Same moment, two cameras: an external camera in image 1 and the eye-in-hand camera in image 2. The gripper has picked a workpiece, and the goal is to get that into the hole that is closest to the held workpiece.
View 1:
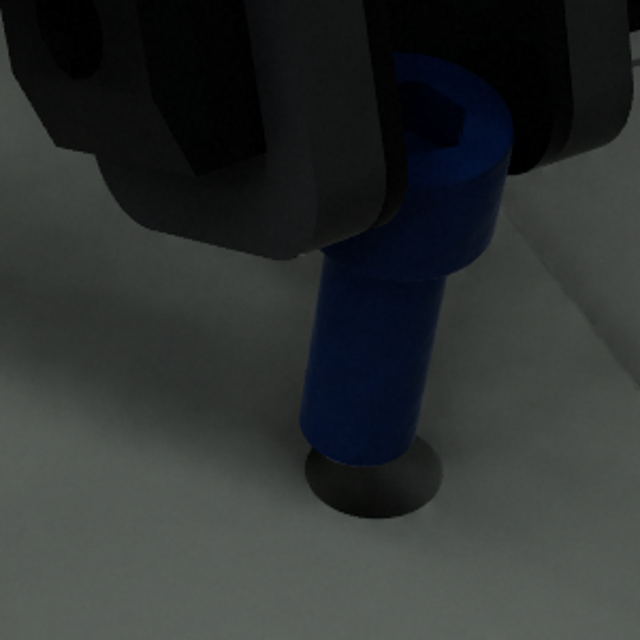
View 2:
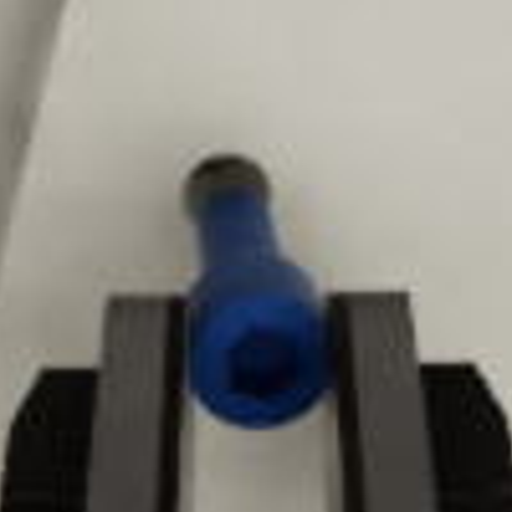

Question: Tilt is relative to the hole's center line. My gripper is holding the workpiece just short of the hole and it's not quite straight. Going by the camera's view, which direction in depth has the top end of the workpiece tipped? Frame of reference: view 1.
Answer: Toward the camera
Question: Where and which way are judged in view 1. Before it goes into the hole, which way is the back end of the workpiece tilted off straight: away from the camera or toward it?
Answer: The back end is tilted 4° toward the camera.
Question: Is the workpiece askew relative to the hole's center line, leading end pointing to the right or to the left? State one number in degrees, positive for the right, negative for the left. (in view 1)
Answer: -5
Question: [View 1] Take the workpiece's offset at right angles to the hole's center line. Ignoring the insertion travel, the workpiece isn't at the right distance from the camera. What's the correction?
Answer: Bring it closer to the camera.
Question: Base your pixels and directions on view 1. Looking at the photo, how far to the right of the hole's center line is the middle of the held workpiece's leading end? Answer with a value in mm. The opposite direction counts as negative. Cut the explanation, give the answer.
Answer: -1.3
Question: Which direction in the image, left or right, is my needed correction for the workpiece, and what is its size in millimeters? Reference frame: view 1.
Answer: Right, 1.3 mm
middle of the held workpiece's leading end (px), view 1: (357, 427)
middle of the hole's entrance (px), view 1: (374, 468)
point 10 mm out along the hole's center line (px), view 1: (380, 354)
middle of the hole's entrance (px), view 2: (226, 195)
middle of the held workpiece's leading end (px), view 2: (233, 223)
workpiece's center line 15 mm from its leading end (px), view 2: (248, 295)
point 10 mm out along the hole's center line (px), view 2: (237, 249)
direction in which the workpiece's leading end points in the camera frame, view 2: [-0.10, -0.21, 0.97]
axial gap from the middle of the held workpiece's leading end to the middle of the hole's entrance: 2.8 mm
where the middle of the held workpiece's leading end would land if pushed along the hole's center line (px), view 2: (230, 208)
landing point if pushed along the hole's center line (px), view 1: (355, 458)
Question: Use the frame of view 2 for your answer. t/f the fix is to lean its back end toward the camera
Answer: false
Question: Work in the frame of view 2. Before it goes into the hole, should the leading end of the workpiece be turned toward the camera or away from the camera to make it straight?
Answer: toward
